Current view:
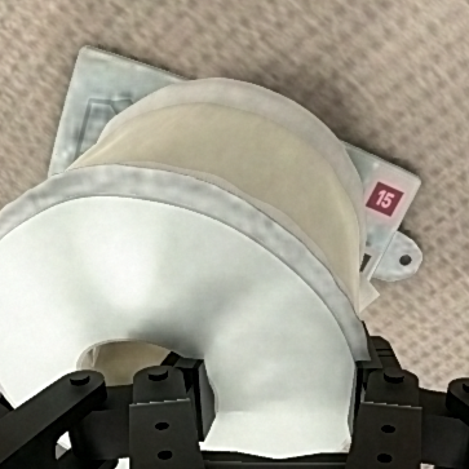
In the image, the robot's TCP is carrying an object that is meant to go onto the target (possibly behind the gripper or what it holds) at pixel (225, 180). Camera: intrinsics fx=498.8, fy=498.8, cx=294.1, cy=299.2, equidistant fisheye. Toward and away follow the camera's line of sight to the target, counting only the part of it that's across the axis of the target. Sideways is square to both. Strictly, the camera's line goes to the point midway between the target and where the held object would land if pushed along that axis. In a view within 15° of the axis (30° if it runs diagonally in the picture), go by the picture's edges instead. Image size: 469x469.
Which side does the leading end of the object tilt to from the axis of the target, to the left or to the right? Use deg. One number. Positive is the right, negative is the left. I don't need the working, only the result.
4
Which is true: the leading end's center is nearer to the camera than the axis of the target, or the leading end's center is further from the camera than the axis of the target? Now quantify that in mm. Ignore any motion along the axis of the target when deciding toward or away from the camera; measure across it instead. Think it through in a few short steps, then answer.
Leading end at [212, 221], target at [225, 180]
Gap along the axis ≈ 22.0 mm
Pushed straight on, it lands at [218, 203]
Its miss has a component of 23.8 px further from the camera
Scale that way ≈ 1.96 px/mm
Offset = 23.8 / 1.96 = 12.1 mm
Answer: 12.1 mm further
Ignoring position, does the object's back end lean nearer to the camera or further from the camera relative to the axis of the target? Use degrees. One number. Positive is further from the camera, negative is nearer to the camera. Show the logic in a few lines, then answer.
If it were straight, the object would be seen about 25° from end-on
It's seen about 32° from end-on
Its back end leans 32 - 25 = 7° further from the camera, so its leading end points nearer to the camera
Answer: 7
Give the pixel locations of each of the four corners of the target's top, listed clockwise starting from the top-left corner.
[78, 45], [427, 179], [356, 305], [43, 193]
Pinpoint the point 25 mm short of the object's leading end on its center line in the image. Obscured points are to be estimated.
[196, 250]
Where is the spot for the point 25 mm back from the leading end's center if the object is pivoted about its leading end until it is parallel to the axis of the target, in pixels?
[203, 245]
